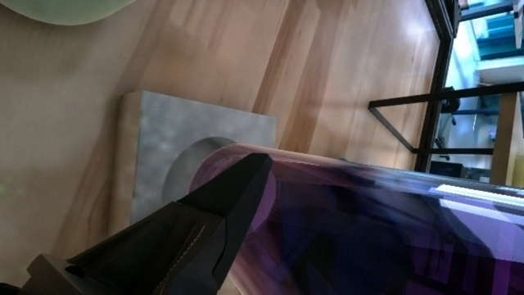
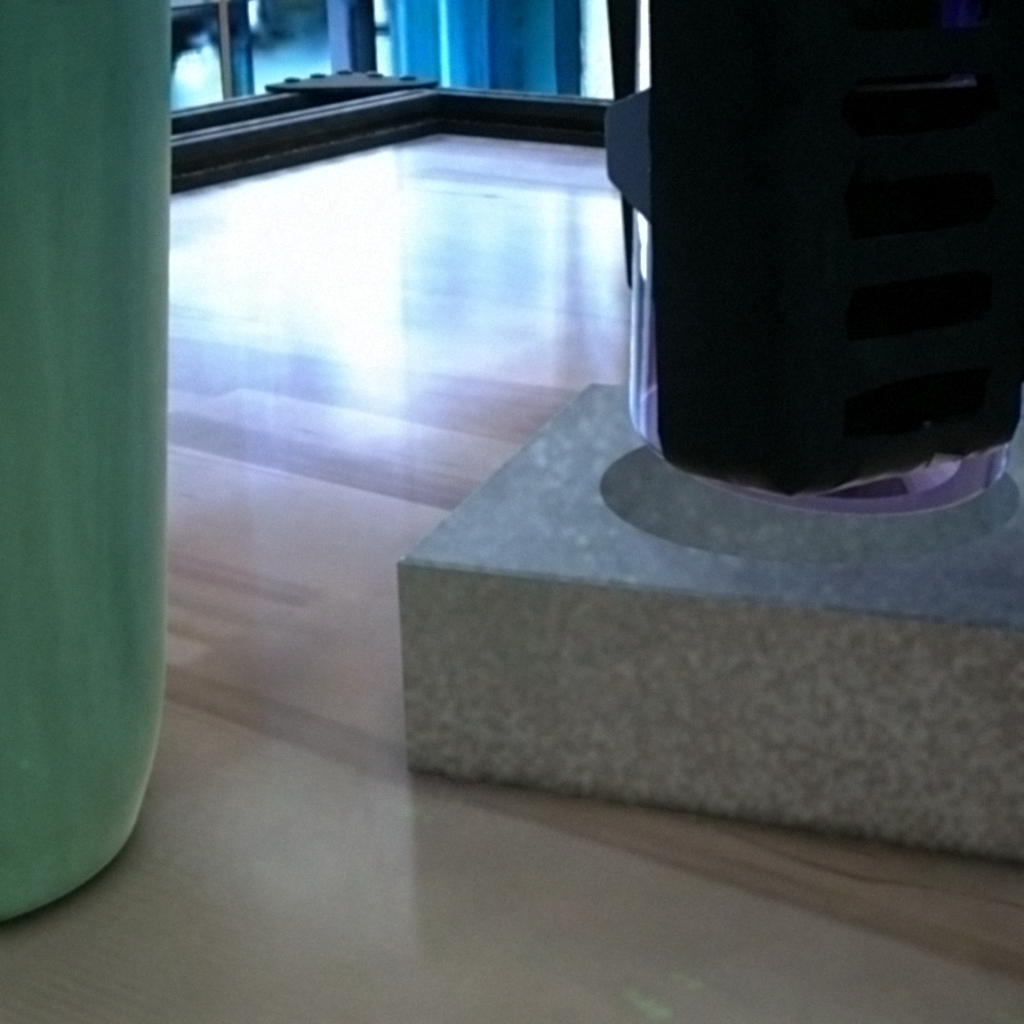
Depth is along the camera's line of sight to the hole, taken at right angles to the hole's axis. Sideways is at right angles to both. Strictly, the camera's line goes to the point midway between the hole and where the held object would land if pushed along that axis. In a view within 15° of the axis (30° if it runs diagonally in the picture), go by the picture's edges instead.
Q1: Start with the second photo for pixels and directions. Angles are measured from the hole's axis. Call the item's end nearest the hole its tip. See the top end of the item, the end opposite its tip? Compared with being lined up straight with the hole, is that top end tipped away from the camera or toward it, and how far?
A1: Toward the camera, 5 degrees.
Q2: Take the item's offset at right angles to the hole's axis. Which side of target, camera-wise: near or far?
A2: Far.
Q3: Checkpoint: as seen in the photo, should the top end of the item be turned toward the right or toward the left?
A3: left
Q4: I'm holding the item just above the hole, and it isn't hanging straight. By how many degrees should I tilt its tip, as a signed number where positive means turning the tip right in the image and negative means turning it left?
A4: 6°
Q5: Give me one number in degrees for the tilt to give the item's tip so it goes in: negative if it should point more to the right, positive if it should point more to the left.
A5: -6°
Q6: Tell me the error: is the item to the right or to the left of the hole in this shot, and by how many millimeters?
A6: To the right, 1.4 millimeters
